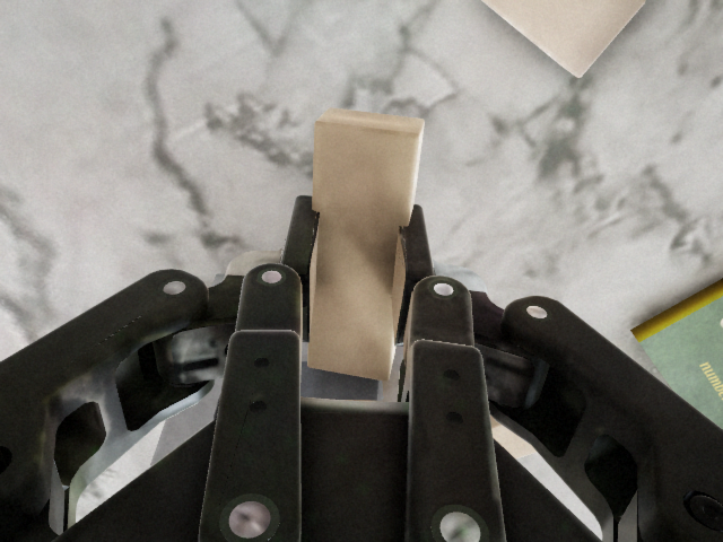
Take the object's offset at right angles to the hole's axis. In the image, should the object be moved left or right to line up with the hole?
Left

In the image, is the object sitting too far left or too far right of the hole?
Right

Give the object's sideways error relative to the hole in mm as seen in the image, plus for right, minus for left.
+3.8 mm

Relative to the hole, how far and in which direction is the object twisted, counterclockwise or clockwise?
It's twisted 13° clockwise.

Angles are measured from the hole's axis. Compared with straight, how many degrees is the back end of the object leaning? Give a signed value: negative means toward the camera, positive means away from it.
+2°

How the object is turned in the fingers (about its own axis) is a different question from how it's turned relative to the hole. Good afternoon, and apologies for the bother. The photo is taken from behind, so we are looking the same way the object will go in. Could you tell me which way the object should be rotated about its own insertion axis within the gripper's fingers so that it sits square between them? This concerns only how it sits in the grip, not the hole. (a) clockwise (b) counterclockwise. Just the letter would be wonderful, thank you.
b

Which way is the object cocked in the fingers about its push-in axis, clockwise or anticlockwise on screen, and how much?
clockwise, 10°

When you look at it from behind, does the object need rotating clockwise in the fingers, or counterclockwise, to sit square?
counterclockwise

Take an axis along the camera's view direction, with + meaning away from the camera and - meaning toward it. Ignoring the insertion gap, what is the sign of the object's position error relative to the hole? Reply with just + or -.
+

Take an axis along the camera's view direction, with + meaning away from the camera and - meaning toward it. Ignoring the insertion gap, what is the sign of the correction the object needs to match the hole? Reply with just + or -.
-

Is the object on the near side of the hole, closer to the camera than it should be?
No
